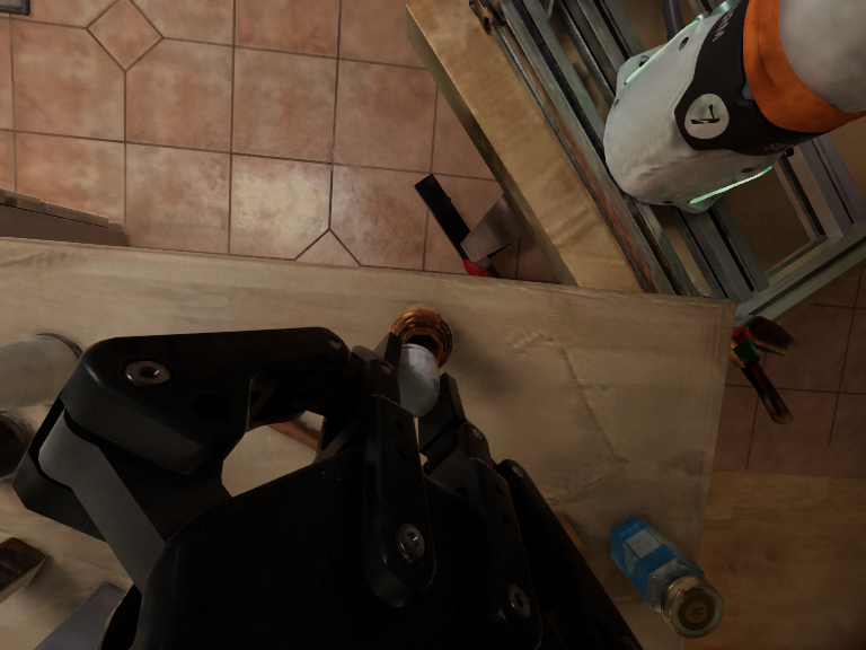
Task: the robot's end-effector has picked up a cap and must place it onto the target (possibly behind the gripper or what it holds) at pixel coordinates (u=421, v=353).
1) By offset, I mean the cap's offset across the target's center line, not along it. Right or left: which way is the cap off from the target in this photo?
It's off to the left.
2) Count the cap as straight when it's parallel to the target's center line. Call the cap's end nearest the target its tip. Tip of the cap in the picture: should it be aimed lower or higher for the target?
lower
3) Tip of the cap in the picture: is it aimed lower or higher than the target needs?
higher
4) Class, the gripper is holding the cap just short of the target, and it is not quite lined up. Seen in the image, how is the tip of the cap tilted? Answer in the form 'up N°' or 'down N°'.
up 14.3°
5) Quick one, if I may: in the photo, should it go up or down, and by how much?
Up, 7.0 mm
